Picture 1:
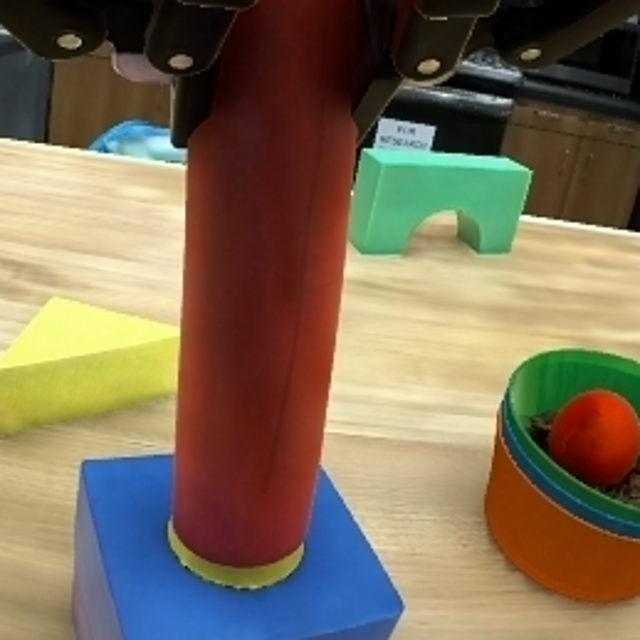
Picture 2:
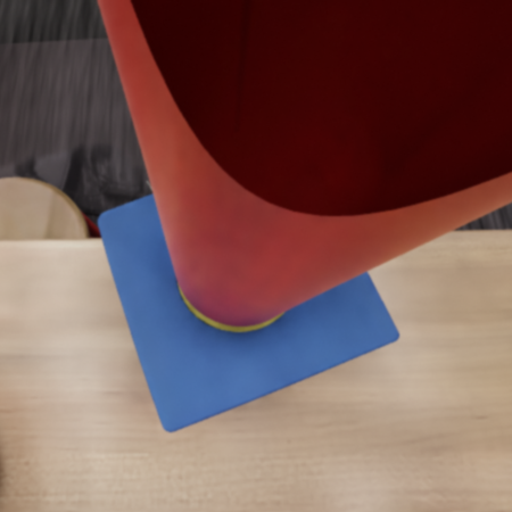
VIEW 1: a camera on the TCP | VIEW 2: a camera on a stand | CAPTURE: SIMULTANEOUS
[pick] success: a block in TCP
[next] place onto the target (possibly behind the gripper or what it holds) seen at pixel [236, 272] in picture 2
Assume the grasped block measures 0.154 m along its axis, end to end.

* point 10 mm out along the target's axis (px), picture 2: (238, 258)

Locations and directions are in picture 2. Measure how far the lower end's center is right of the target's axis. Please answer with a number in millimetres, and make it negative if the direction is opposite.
0

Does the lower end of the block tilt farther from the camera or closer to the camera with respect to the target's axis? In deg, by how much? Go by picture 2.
3 deg farther

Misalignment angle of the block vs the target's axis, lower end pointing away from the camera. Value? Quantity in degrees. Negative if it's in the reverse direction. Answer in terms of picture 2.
3
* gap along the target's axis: 5 mm
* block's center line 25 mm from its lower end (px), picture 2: (257, 216)

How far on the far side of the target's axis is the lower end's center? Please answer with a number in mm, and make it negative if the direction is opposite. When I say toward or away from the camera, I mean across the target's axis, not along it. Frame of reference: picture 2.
0

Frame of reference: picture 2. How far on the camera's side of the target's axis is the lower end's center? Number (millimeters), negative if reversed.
0
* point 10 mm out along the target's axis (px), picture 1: (243, 510)

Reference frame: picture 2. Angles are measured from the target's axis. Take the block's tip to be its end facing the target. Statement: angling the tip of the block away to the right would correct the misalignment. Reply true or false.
true
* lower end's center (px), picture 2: (238, 264)
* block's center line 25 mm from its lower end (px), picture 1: (248, 451)
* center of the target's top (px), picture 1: (237, 535)
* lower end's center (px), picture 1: (240, 522)
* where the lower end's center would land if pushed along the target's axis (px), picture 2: (237, 272)
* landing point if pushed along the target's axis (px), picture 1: (236, 535)
